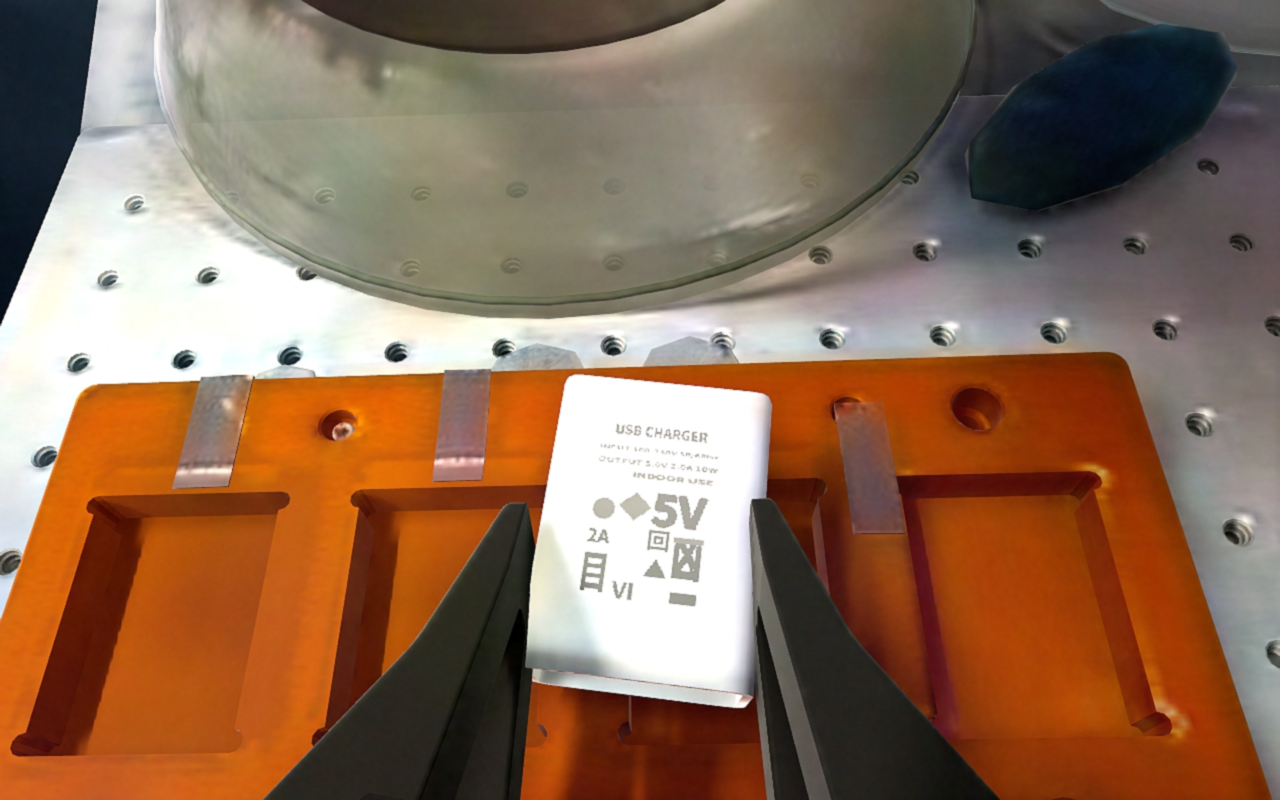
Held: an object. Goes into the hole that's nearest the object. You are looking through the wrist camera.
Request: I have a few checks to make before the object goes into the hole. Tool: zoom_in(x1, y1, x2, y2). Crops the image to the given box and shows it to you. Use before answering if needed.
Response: zoom_in(380, 150, 1030, 800)
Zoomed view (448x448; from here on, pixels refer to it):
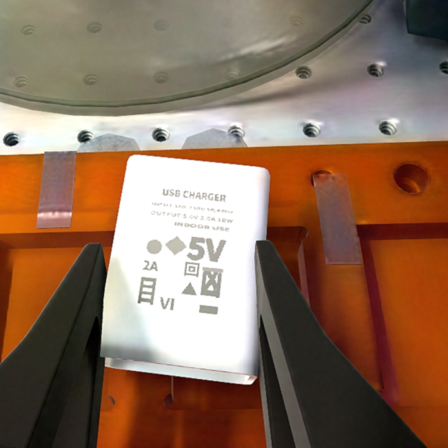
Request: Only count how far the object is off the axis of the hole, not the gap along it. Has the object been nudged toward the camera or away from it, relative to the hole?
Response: Away from it
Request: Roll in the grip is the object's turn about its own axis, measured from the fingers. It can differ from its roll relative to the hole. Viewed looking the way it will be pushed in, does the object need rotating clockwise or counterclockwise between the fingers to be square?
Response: counterclockwise
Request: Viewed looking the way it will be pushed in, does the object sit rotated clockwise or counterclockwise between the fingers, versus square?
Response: clockwise
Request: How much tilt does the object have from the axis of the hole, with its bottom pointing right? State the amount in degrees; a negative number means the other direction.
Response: -1
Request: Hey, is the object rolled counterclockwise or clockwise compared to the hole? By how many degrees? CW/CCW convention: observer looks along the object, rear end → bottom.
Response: clockwise, 8°
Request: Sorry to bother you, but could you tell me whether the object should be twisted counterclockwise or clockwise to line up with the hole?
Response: Counterclockwise
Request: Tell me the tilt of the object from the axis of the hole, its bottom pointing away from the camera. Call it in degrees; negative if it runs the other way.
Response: 9
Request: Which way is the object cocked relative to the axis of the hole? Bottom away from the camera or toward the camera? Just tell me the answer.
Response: away
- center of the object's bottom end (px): (188, 279)
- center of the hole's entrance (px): (240, 311)
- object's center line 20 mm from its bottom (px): (187, 259)
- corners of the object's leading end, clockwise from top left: (136, 186), (262, 199), (247, 384), (108, 367)
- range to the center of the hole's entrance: 16.8 cm
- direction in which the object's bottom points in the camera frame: [0.03, 0.38, 0.93]
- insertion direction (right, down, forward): [0.04, 0.51, 0.86]
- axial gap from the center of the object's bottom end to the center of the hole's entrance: 8 mm
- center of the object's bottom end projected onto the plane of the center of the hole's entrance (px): (189, 291)
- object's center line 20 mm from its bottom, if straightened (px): (186, 246)
